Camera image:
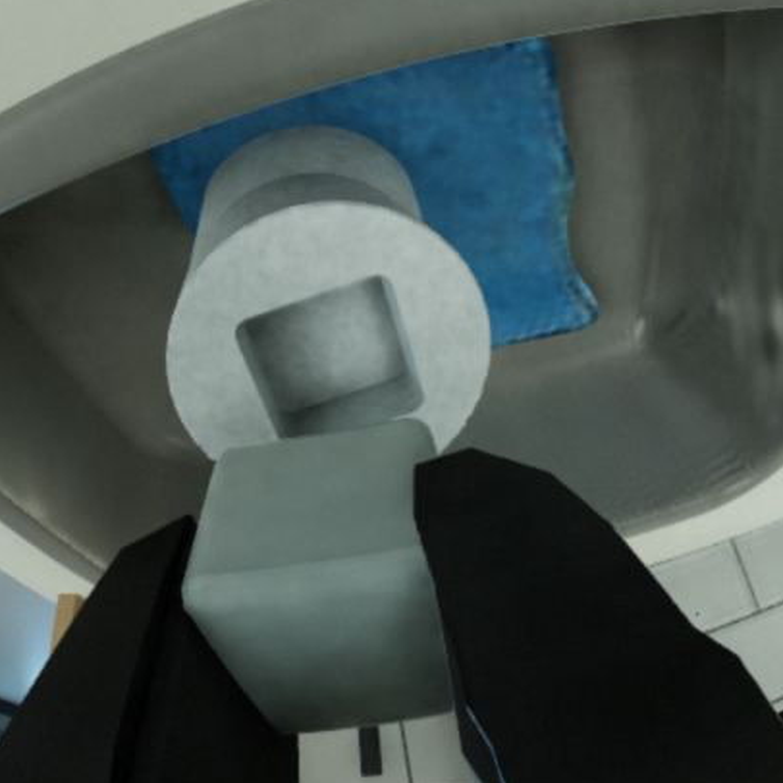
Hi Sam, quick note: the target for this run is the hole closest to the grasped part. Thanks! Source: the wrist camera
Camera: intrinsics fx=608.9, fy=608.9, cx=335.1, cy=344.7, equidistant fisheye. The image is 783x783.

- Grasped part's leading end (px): [339, 510]
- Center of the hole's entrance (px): [333, 368]
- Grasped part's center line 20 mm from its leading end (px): [342, 635]
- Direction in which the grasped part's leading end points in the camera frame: [-0.01, -0.39, 0.92]
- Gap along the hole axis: 35.3 mm
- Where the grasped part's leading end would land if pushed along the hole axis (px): [312, 380]
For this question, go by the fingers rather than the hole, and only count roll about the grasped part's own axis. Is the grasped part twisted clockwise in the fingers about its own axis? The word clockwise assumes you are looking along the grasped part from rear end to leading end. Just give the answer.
Yes
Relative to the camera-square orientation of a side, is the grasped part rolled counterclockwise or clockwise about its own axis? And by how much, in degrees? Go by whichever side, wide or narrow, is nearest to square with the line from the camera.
Counterclockwise, 10°
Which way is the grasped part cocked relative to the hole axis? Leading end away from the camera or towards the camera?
Away
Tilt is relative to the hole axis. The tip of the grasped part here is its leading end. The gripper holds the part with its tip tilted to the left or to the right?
The tip is tilted to the right.
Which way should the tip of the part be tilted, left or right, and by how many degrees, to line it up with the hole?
Left, 6 degrees
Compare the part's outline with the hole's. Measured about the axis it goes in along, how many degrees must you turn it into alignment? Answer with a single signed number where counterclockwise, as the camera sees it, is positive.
+6 degrees
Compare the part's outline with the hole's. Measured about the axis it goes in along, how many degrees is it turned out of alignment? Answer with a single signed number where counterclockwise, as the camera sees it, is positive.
-6 degrees
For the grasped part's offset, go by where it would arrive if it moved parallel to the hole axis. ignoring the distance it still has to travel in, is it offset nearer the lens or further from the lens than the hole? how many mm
further from the lens, 1.3 mm
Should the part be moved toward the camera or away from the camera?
toward the camera
